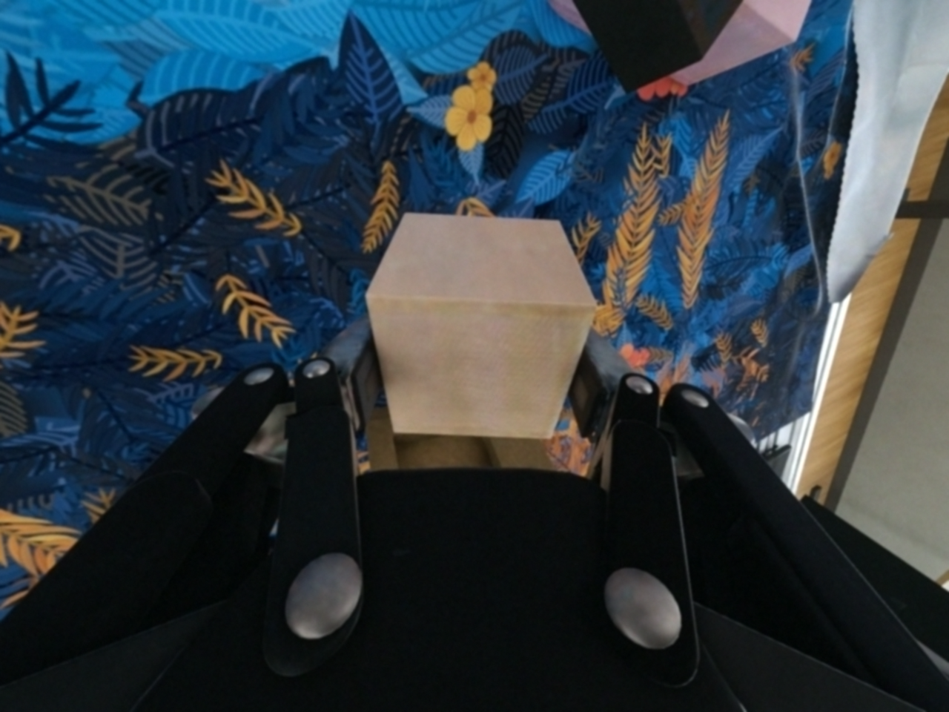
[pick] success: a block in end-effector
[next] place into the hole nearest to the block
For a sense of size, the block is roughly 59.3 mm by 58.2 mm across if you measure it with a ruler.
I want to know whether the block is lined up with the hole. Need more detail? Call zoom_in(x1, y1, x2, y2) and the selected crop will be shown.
zoom_in(180, 250, 630, 700)
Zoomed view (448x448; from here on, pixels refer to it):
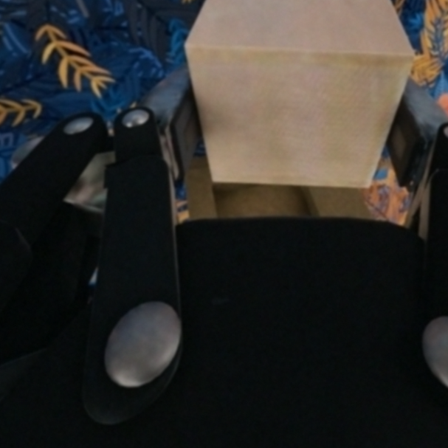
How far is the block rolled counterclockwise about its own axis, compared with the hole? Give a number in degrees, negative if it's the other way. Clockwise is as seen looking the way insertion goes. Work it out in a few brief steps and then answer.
Across its leading end, its midline runs from [225, 126] to [359, 132]
Matched to the hole, that would run from [225, 144] to [352, 116]
So it's rolled about 20° clockwise
Final answer: -20
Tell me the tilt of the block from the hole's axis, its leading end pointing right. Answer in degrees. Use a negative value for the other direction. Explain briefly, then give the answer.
Leading end at [292, 129]
50 mm back along its center line: [298, 27]
If it were straight, that would be at [316, 31]
The difference has a component of 18.1 px left
At about 2.96 px/mm, that's 18.1 / 2.96 = 6.1 mm
Its back end leans asin(6.1 / 50) = 7° that way, so its leading end points right
Final answer: 7
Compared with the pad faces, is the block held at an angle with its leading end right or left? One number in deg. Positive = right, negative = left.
1
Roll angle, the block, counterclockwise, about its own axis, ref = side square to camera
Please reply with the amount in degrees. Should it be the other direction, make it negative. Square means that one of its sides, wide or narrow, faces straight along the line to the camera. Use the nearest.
1
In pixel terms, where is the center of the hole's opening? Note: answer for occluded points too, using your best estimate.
[270, 217]
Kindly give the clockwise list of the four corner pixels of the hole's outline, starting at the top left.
[211, 185], [300, 167], [335, 253], [229, 284]
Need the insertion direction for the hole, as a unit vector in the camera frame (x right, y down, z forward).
[-0.16, 0.70, 0.69]
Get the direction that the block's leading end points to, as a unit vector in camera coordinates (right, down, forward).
[-0.04, 0.74, 0.68]
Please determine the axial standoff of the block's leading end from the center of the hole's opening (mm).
81.8 mm
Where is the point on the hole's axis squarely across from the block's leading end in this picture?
[291, 130]
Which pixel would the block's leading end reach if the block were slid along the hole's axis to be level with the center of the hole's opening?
[271, 216]
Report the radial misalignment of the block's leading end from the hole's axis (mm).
0.8 mm
